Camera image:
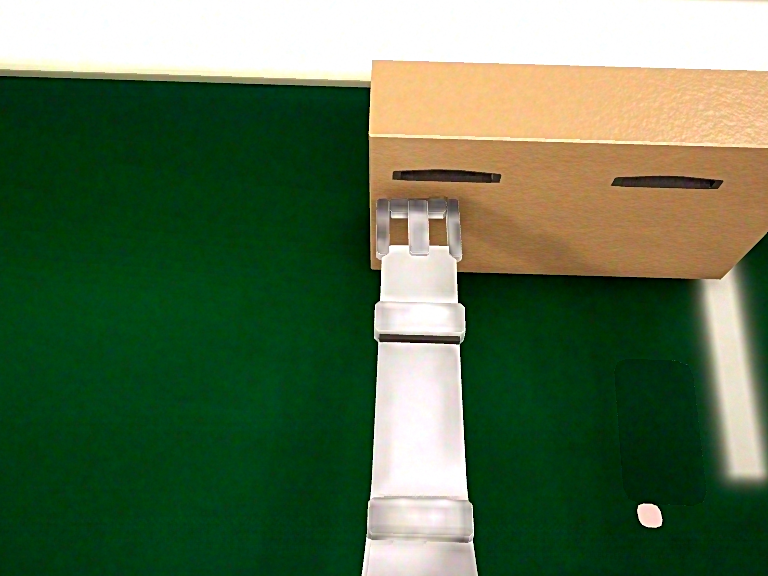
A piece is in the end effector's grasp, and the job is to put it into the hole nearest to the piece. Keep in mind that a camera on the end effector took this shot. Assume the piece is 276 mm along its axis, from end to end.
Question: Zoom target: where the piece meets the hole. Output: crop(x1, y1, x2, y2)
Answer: crop(270, 40, 690, 460)
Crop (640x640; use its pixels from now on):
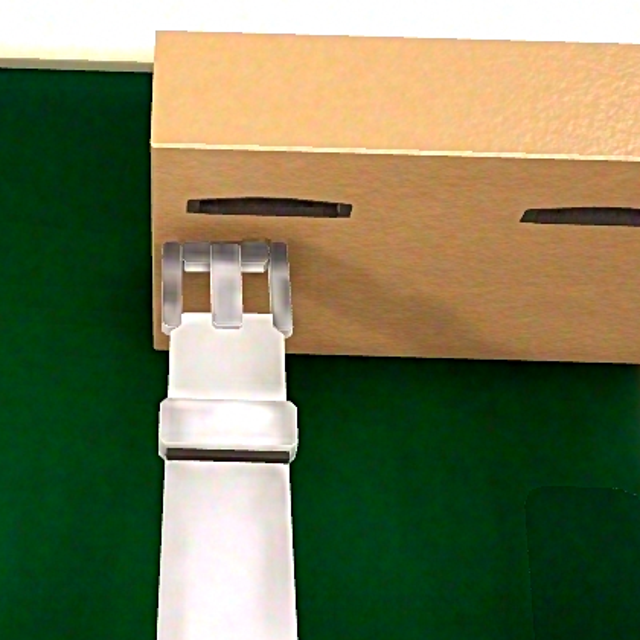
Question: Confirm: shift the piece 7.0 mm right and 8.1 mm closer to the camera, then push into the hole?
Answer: No. Swing the piece's rear end 10° farther from the camera, pivoting on its leading end. Then make that move, and slide it straight in.
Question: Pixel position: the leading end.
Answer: (225, 241)
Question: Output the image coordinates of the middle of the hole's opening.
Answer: (269, 206)
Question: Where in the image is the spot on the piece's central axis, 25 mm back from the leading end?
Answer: (223, 368)
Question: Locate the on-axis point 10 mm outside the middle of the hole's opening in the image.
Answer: (269, 262)
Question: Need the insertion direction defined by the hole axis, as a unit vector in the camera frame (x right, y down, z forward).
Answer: [0.03, -0.92, 0.39]
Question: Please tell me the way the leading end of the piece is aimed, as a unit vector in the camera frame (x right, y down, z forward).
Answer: [0.04, -0.84, 0.55]
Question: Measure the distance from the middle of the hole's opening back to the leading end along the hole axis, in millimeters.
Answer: 1.8
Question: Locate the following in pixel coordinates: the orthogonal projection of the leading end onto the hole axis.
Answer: (269, 216)
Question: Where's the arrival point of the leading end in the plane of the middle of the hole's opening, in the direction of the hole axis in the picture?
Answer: (225, 232)
